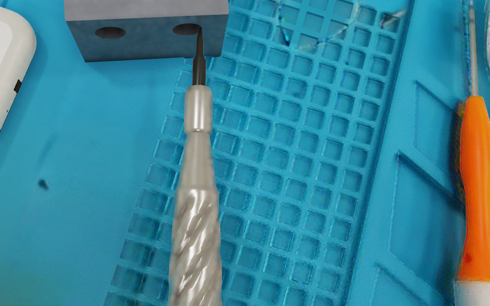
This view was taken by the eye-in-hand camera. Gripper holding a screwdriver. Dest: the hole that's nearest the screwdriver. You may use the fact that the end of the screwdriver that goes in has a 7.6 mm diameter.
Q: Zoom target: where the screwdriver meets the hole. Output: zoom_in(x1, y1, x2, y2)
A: zoom_in(150, 0, 290, 140)
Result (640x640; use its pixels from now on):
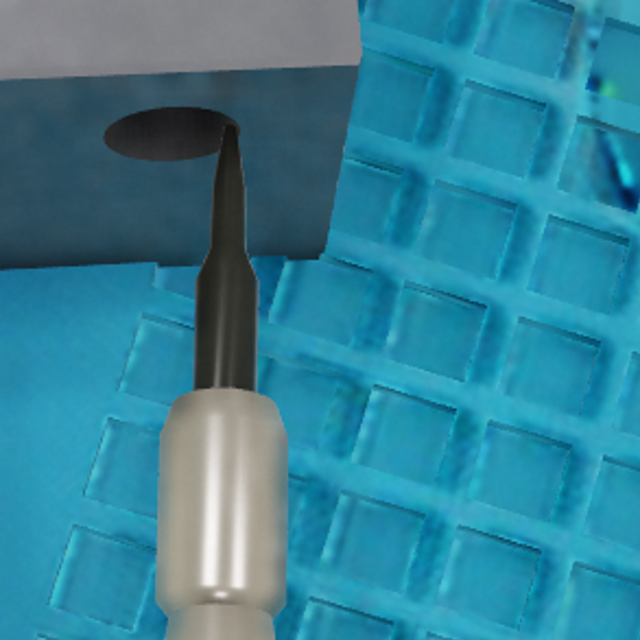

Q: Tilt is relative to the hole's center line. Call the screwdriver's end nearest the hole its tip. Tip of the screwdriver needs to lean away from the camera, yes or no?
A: No

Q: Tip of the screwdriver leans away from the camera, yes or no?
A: Yes

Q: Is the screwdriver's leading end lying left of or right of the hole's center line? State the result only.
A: Right

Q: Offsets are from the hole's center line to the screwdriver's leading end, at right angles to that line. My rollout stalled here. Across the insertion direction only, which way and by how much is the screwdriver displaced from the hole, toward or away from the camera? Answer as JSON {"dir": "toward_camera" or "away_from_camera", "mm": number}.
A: {"dir": "toward_camera", "mm": 3.1}

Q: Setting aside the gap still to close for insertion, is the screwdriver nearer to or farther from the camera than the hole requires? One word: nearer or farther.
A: nearer

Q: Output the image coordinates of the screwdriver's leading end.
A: (230, 127)

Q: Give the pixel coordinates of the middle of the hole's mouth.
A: (172, 134)

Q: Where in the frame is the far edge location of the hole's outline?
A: (174, 160)

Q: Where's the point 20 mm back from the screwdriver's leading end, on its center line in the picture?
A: (224, 438)

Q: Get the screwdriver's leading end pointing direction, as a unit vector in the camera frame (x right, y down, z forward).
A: [0.00, -0.97, 0.24]

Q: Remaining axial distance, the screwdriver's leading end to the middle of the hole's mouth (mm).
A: 1.1 mm

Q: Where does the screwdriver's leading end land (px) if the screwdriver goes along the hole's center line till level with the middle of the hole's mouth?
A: (228, 110)

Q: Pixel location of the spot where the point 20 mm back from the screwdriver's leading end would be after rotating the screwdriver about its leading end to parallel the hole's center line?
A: (256, 444)

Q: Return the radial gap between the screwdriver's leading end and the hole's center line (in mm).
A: 4.7
